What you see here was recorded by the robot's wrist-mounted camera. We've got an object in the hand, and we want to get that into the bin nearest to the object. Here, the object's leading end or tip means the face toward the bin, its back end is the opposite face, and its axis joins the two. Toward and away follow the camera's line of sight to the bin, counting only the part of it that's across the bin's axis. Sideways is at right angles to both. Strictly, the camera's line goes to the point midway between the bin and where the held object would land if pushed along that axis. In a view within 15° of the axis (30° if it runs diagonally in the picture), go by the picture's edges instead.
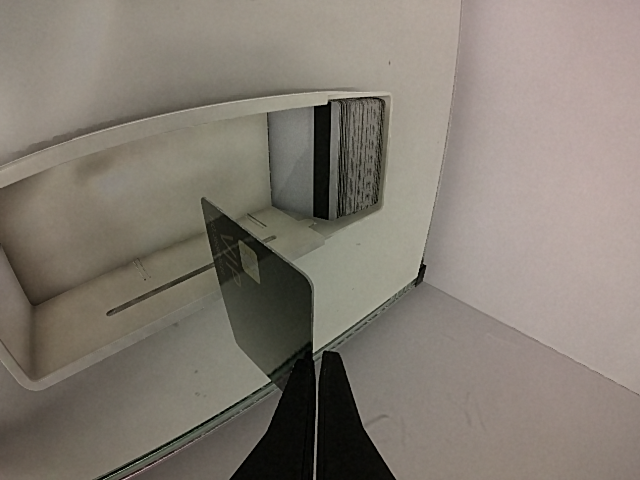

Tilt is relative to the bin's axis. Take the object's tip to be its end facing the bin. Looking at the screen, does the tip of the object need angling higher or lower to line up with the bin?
Lower
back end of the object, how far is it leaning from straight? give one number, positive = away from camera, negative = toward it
+4.5°
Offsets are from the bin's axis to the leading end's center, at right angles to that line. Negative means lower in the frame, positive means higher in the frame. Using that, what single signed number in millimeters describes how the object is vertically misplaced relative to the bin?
-33.6 mm
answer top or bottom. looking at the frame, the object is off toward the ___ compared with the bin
bottom
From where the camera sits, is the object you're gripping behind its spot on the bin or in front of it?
In front
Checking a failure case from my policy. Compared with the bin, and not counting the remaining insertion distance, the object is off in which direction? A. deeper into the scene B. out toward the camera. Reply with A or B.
B
